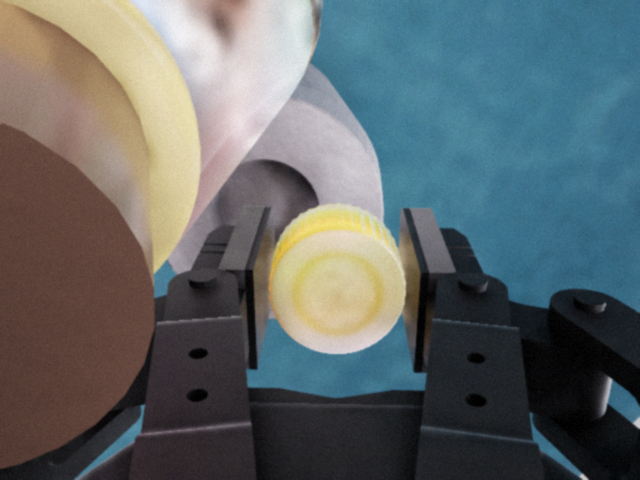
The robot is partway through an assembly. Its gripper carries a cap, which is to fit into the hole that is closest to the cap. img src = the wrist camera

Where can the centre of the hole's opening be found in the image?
x=265, y=213
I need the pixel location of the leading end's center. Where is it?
x=336, y=264
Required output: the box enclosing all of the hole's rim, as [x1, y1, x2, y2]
[210, 159, 320, 264]
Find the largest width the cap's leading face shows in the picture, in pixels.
126 px
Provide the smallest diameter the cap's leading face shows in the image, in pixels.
119 px
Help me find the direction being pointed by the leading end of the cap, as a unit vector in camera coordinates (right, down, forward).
[0.00, -0.29, 0.96]
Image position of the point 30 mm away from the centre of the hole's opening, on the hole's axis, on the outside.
x=248, y=249
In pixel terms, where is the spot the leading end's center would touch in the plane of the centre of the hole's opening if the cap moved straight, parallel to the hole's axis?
x=339, y=225
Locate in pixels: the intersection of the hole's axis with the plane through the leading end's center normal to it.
x=248, y=249
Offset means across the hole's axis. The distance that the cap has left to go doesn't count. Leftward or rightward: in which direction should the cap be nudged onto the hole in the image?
Leftward
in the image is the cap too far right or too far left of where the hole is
too far right
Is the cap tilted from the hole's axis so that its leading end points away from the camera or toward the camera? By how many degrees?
Away, 3.6°
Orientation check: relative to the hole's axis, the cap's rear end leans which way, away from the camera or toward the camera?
Toward
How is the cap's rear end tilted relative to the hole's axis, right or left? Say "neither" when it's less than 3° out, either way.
neither
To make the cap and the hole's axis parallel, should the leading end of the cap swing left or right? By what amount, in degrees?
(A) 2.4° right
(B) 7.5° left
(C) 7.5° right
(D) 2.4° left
A
